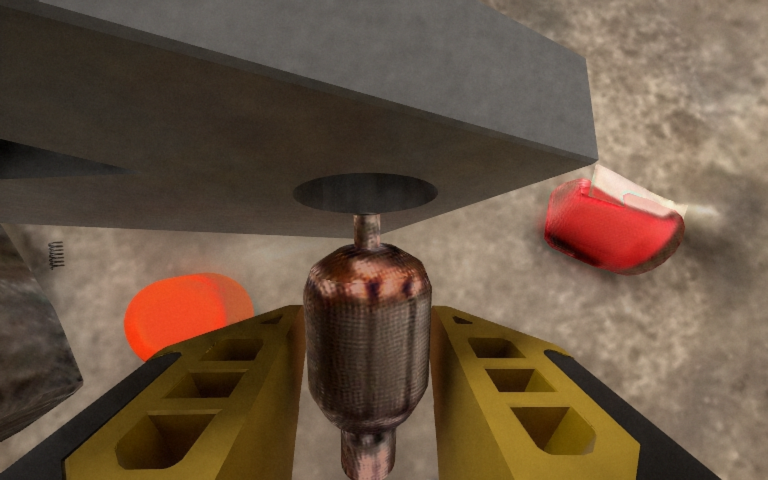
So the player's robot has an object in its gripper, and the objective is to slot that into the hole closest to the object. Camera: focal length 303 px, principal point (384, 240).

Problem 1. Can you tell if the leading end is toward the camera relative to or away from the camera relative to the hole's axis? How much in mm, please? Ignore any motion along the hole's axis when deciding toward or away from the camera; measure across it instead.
6.7 mm away
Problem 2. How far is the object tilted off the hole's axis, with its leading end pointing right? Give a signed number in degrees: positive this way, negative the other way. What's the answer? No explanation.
0.8
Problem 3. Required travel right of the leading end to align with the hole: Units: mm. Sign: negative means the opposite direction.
-0.1
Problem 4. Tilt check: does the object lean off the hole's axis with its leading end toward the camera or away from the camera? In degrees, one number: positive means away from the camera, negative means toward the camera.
-20.0
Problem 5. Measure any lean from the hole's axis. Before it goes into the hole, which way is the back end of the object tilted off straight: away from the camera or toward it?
The back end is tilted 20.0° away from the camera.
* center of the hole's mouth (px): (366, 197)
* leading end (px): (366, 213)
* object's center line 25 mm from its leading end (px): (367, 303)
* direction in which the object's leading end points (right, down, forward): [0.01, -0.98, -0.21]
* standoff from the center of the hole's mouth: 2.3 mm
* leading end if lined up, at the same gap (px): (366, 207)
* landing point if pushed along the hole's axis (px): (366, 205)
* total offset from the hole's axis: 6.7 mm
